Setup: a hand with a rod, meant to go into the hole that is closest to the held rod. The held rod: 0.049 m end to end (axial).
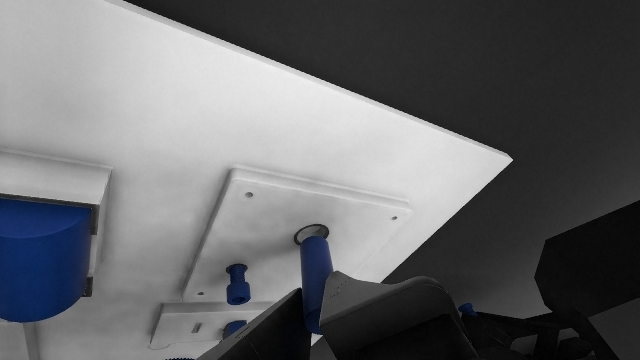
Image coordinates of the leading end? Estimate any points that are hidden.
(314, 247)
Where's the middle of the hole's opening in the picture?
(311, 235)
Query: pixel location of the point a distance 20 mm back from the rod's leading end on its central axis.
(317, 272)
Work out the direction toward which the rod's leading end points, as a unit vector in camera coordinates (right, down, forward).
[-0.10, -0.42, 0.90]
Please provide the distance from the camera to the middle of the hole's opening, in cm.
17.6 cm
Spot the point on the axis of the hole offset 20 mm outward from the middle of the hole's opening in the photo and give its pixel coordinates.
(320, 266)
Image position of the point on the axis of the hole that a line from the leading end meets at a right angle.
(314, 247)
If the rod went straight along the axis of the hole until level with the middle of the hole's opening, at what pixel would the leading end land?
(311, 235)
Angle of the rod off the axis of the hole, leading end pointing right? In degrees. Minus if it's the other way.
5
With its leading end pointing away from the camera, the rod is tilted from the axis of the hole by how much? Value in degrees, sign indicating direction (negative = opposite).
21
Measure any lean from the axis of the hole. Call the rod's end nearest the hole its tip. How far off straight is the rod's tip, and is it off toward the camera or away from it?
21°, away from the camera
